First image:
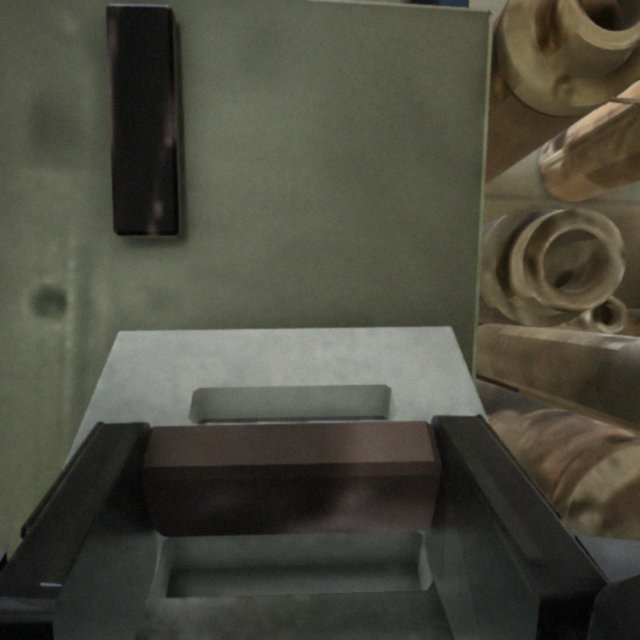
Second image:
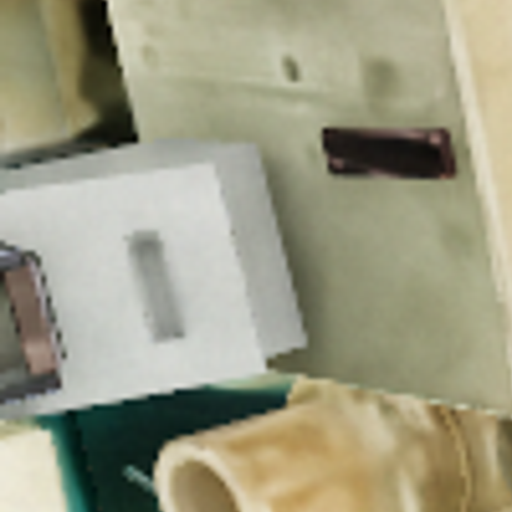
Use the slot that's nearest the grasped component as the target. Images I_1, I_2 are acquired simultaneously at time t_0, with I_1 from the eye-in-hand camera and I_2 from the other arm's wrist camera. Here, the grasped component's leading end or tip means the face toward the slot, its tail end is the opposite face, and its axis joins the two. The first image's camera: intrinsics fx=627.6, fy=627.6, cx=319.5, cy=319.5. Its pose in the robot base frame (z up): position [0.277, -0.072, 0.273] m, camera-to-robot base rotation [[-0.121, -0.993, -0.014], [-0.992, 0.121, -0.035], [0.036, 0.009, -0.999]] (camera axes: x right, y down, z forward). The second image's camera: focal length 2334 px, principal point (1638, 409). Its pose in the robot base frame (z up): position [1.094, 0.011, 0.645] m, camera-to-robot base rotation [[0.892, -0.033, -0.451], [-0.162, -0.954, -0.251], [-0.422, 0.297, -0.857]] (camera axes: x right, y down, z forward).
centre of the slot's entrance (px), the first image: (294, 561)
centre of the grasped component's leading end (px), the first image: (295, 510)
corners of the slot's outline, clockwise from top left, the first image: (164, 535), (421, 528), (435, 589), (151, 598)
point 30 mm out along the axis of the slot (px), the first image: (291, 408)
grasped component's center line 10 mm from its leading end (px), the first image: (294, 464)
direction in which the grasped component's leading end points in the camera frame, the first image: [-0.01, 0.79, 0.62]
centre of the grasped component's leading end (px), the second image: (35, 313)
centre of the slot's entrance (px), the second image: (33, 307)
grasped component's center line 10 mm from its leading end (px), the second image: (31, 319)
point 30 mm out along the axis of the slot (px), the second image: (31, 323)
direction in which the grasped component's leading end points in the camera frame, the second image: [-0.46, -0.23, 0.86]
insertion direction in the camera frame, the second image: [-0.54, -0.22, 0.81]
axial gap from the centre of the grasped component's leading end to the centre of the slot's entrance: 11 mm
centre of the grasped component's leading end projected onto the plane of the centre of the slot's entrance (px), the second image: (35, 307)
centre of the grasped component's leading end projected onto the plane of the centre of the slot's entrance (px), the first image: (296, 558)
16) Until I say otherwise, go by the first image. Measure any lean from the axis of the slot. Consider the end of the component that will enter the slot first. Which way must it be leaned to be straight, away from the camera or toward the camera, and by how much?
Toward the camera, 5°
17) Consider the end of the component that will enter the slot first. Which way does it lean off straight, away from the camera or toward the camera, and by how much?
Away from the camera, 5°
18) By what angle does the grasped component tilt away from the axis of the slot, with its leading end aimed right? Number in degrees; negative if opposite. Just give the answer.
0
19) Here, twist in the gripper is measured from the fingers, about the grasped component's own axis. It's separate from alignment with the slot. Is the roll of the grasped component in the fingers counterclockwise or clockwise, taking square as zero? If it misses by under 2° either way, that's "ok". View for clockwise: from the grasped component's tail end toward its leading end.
ok
